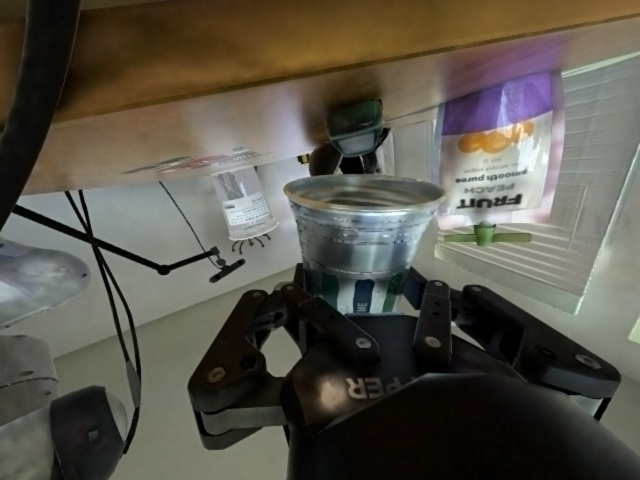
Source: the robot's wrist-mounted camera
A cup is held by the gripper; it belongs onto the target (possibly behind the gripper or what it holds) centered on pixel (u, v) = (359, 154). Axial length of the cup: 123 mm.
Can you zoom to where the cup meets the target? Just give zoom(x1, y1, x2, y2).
zoom(260, 50, 510, 300)
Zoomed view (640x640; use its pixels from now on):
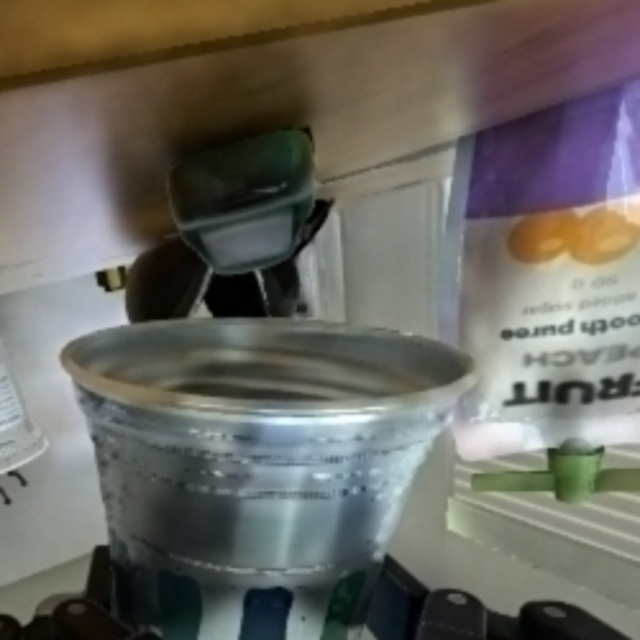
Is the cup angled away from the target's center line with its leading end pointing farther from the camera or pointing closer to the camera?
Closer
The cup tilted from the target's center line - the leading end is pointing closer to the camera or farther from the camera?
Closer
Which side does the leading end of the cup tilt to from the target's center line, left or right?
Right
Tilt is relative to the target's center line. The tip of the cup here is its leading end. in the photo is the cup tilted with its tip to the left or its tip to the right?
right
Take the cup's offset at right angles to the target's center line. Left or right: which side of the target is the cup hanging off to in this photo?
left
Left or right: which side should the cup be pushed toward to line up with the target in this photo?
right
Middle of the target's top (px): [253, 268]
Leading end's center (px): [256, 344]
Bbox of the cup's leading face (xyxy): [60, 315, 481, 403]
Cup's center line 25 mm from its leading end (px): [247, 439]
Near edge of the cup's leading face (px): [259, 402]
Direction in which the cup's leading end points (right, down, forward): [0.00, -0.89, -0.45]
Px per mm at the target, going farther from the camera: 0.1
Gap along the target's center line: 17.3 mm
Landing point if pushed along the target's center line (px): [245, 269]
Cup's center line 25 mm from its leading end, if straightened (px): [269, 438]
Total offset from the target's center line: 2.9 mm
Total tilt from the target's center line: 13 deg
